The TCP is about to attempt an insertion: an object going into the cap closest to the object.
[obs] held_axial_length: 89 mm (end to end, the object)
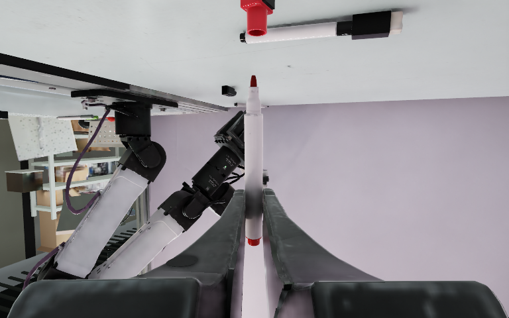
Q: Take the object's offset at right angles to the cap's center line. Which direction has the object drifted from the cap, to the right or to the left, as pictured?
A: It has drifted to the left.
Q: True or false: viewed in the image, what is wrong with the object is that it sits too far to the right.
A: False
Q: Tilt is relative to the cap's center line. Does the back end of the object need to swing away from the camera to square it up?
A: No
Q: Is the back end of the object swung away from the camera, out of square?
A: Yes
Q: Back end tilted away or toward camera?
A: away
